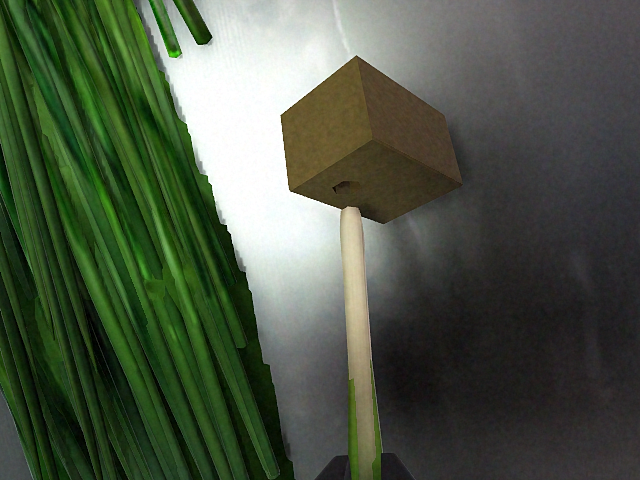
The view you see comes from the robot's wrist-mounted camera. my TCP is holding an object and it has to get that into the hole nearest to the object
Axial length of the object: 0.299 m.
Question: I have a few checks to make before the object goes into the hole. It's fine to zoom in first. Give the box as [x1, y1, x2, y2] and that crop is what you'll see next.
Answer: [280, 160, 440, 320]
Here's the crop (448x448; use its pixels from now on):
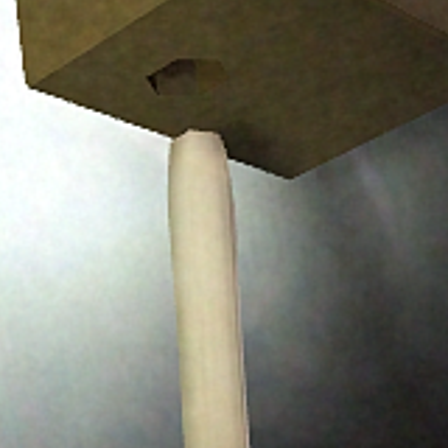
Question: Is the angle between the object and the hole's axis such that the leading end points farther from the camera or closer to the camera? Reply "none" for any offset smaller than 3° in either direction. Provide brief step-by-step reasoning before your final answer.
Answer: If it were straight, the object would be seen about 64° from end-on
It's seen about 53° from end-on
Its back end leans 64 - 53 = 11° closer to the camera, so its leading end points farther from the camera
Answer: farther
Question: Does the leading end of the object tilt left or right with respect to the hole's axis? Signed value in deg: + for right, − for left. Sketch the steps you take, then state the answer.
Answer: Leading end at [197, 136]
20 mm back along its center line: [207, 302]
If it were straight, that would be at [226, 316]
The difference has a component of 16.3 px left
At about 10.26 px/mm, that's 16.3 / 10.26 = 1.6 mm
Its back end leans asin(1.6 / 20) = 5° that way, so its leading end points right
Answer: 5
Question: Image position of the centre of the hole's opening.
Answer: [188, 78]
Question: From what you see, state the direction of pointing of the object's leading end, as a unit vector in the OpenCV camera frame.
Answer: [-0.02, -0.83, 0.55]
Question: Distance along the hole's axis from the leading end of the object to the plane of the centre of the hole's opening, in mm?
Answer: 7.1 mm
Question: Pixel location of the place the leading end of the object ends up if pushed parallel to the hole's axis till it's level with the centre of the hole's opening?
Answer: [187, 77]
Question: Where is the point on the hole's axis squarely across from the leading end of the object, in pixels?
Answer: [198, 137]
